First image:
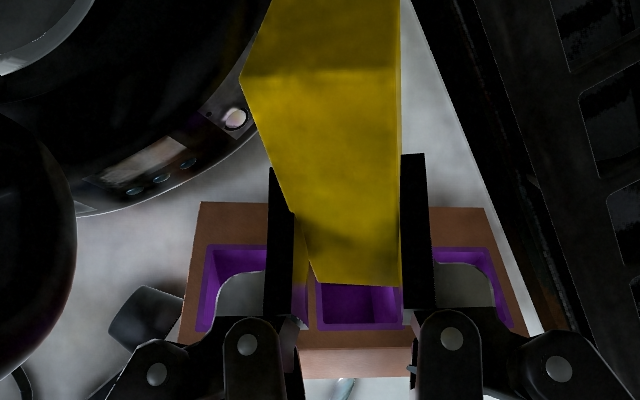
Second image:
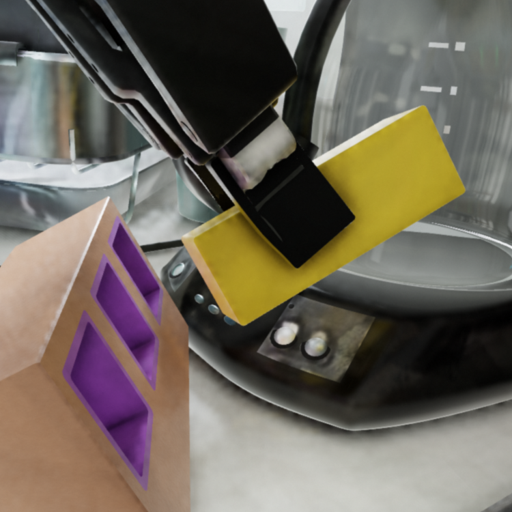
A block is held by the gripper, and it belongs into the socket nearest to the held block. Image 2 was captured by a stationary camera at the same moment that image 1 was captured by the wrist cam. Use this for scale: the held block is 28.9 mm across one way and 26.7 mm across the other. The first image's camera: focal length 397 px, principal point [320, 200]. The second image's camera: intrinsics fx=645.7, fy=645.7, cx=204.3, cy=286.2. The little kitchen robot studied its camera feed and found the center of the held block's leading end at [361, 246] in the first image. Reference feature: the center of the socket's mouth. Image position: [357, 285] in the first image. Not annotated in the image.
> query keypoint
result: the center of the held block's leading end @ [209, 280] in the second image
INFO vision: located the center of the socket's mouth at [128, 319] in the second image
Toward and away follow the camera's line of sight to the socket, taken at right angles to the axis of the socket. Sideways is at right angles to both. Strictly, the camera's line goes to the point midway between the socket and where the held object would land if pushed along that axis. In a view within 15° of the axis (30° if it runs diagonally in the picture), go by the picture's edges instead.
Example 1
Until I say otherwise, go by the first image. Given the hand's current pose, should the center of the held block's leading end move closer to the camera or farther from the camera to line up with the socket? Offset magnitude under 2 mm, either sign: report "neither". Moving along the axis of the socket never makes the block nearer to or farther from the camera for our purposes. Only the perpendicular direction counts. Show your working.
The first image: leading end at [361, 246], socket at [357, 285]
The second image: leading end at [209, 280], socket at [128, 319]
Let g be the gap along the axis, d the offset away from the first image's camera, and s the offset to the right in the first image
s ≈ -3.5 mm
In the first image it looks 12.4 mm out along the axis: 0.46 g + 0.89 d + 0.02 s = 12.4
In the second image it looks 26.7 mm out along the axis: 0.96 g - 0.02 d - 0.28 s = 26.7
Solving: g = 26.8 mm, d = 0.2 mm
Answer: neither

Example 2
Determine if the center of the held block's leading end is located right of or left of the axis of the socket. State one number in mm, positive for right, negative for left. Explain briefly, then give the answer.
Leading end at [361, 246], socket at [357, 285]
Gap along the axis ≈ 26.8 mm
Pushed straight in, it lands at [348, 281]
Its miss has a component of 9.0 px left
Scale that way ≈ 2.59 px/mm
Offset = 9.0 / 2.59 = 3.5 mm
Answer: -3.5

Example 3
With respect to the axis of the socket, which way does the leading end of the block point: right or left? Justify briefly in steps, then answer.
Leading end at [361, 246]
50 mm back along its center line: [343, 138]
If it were straight, that would be at [400, 139]
The difference has a component of 53.6 px left
At about 4.19 px/mm, that's 53.6 / 4.19 = 12.8 mm
Its back end leans asin(12.8 / 50) = 15° that way, so its leading end points right
Answer: Right

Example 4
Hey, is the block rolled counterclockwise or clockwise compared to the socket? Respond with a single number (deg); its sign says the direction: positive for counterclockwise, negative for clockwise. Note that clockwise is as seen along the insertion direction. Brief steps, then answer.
Across its leading end, its midline runs from [322, 245] to [402, 247]
Matched to the socket, that would run from [322, 251] to [401, 241]
So it's rolled about 11° clockwise
Answer: -11

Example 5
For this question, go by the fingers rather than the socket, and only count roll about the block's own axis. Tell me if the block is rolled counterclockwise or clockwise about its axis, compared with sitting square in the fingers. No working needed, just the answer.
Clockwise
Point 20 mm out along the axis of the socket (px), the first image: [367, 260]
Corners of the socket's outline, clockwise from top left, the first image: [319, 250], [386, 251], [398, 323], [323, 323]
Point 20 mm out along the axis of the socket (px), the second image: [186, 289]
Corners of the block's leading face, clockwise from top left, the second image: [179, 237], [192, 238], [242, 327], [223, 315]
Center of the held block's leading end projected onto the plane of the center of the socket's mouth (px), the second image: [131, 319]

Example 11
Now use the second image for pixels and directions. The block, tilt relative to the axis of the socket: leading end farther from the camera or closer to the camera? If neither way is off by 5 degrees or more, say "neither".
Closer

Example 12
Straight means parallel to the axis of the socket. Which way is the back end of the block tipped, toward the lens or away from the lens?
Away from the lens
